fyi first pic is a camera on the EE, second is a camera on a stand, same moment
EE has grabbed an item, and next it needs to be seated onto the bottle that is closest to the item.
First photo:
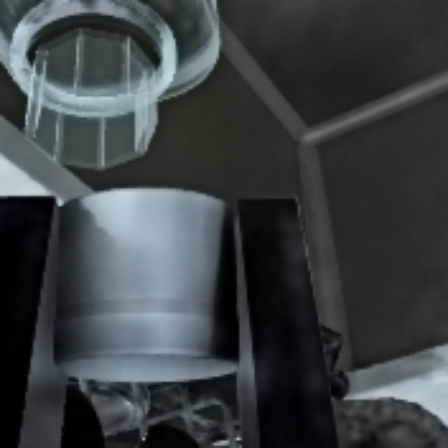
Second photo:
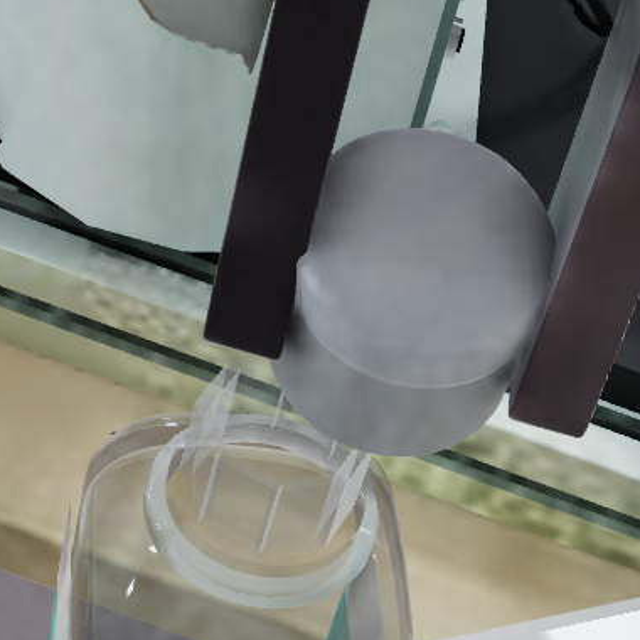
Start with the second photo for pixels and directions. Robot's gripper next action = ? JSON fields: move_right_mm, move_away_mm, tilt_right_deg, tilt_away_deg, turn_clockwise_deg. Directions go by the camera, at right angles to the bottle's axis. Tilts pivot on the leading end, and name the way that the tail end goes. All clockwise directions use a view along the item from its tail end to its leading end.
{"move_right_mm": -7.4, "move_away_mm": 0.5, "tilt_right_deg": -1, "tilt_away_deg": 15, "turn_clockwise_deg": 0}
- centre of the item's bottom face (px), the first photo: (144, 219)
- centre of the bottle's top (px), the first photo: (89, 130)
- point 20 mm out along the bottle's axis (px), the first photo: (82, 258)
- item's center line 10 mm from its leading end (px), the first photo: (144, 298)
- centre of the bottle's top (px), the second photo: (286, 420)
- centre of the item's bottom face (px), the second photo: (389, 347)
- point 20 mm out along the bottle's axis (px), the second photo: (327, 275)
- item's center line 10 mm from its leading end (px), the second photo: (409, 292)
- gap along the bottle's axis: 14.1 mm
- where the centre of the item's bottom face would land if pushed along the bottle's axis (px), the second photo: (357, 445)
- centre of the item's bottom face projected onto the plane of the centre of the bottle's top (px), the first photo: (144, 132)
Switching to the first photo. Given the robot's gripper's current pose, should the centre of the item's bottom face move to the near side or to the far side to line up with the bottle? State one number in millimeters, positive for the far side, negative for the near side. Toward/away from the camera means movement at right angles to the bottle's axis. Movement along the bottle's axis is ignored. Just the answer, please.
-0.1
